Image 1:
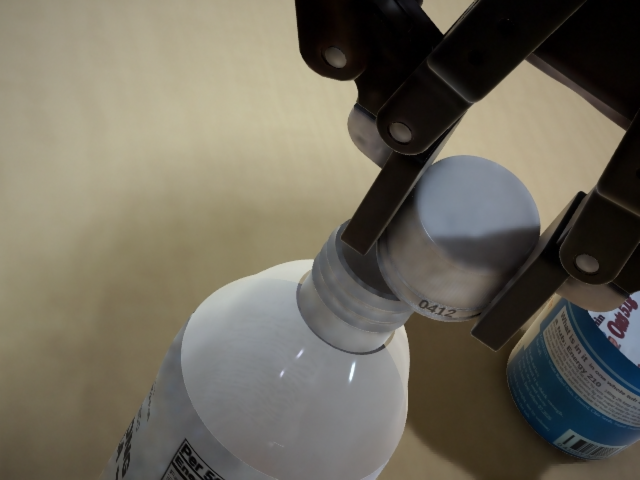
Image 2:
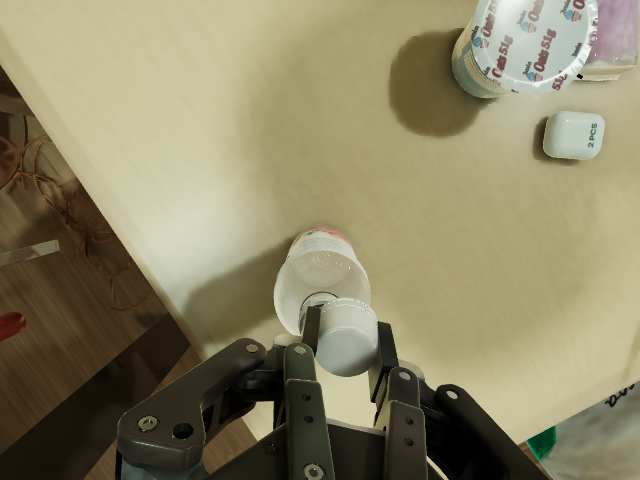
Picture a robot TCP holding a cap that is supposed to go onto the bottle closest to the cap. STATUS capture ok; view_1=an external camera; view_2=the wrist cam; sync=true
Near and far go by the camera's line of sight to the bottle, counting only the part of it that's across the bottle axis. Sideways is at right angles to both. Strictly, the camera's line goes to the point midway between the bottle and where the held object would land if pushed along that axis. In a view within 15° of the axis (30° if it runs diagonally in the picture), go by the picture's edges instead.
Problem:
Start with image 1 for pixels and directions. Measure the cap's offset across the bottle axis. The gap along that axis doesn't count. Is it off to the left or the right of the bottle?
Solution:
right
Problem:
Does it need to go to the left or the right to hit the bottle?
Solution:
left
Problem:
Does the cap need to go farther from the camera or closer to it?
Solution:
Closer to the camera, by 6 mm.
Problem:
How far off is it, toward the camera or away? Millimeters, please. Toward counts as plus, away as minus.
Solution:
-6 mm
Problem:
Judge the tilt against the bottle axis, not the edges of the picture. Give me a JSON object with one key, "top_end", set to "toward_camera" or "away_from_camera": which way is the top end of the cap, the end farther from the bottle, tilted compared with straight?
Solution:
{"top_end": "toward_camera"}
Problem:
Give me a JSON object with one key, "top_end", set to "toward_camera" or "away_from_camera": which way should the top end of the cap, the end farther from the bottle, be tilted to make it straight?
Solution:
{"top_end": "away_from_camera"}
